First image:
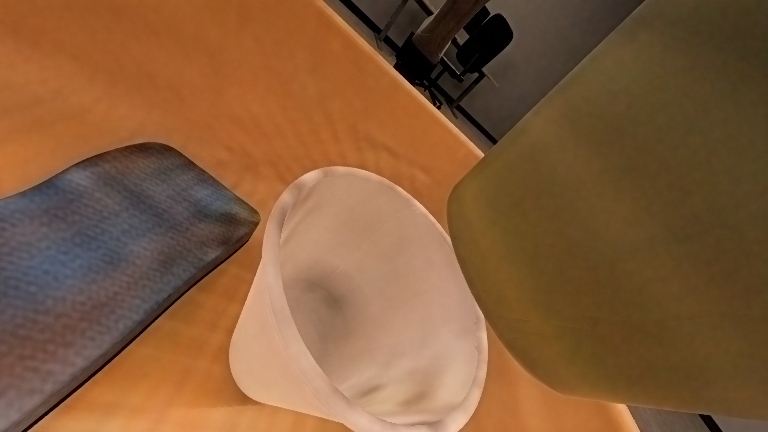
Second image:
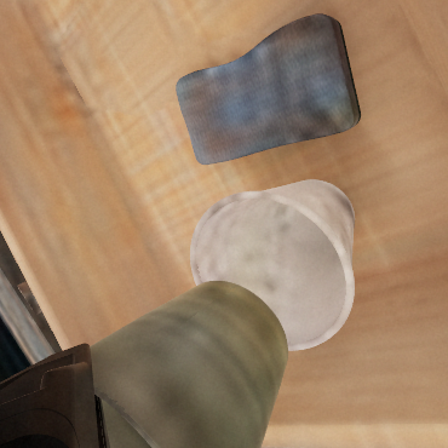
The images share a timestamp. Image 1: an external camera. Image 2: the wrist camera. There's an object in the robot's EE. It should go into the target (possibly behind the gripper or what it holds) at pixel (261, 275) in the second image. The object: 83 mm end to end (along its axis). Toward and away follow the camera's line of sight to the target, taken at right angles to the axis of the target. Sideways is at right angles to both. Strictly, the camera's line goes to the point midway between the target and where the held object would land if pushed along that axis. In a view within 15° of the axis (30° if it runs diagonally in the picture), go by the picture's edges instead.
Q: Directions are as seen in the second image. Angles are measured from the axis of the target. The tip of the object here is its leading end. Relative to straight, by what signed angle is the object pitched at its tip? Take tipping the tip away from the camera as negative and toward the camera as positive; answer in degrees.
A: +4°
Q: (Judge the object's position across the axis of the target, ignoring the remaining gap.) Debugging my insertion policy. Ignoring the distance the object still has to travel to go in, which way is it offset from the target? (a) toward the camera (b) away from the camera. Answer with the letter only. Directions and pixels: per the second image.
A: b
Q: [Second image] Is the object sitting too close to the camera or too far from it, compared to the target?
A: Too far
